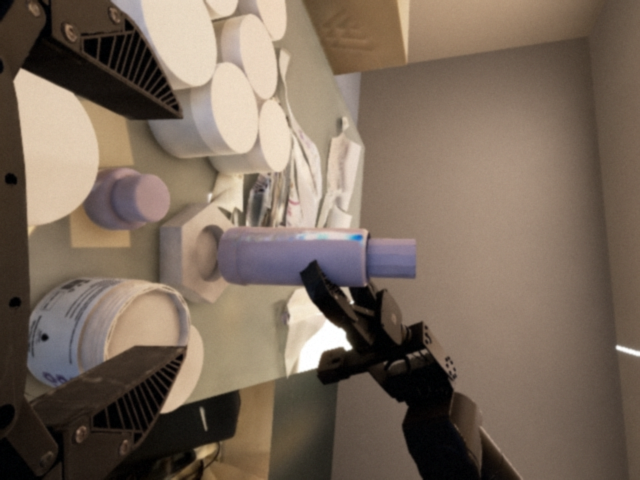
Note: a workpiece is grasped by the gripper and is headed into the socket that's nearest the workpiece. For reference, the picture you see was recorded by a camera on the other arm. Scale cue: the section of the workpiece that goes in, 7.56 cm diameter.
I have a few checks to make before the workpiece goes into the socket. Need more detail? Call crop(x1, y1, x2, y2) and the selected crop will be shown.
crop(130, 140, 430, 440)
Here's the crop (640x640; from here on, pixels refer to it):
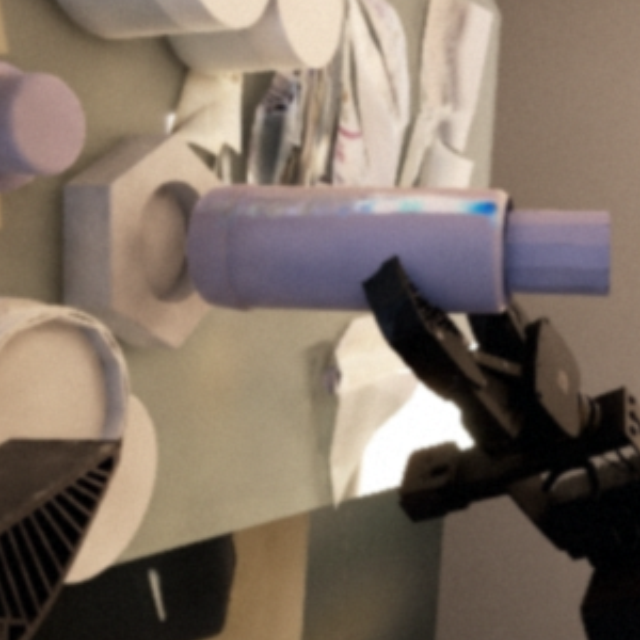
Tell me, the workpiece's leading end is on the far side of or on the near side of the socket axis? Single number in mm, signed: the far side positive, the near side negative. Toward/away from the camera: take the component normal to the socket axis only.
-2.8
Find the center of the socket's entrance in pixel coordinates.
[176, 241]
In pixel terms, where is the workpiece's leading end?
[213, 246]
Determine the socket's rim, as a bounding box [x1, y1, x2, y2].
[135, 180, 211, 303]
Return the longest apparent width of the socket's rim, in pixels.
123 px
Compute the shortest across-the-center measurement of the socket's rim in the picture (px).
76 px
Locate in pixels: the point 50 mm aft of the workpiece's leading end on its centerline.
[290, 247]
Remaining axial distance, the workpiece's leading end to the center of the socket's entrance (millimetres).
28.8 mm
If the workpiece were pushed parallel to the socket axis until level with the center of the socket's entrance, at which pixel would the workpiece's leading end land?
[173, 245]
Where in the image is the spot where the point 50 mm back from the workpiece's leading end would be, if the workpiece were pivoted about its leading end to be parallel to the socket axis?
[287, 248]
